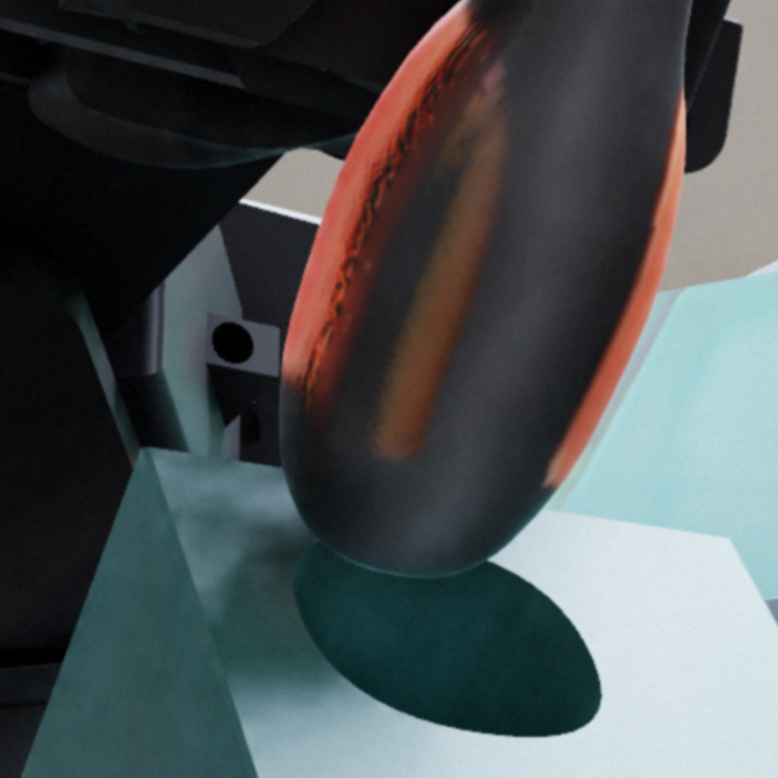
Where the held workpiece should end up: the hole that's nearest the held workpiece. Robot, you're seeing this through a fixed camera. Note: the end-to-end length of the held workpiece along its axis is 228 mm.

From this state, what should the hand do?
Swing the held workpiece's tail end 6.8° nearer to the camera, pivoting on its leading end. Shift the held workpiece 10 mm to the right and 3 mm nearer to the camera. Then slide it straight in.
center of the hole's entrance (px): [447, 633]
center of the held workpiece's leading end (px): [374, 543]
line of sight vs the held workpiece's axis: 66.7°
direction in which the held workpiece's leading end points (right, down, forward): [-0.34, 0.86, 0.38]
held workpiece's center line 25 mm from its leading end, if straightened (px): [460, 335]
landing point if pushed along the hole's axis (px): [359, 579]
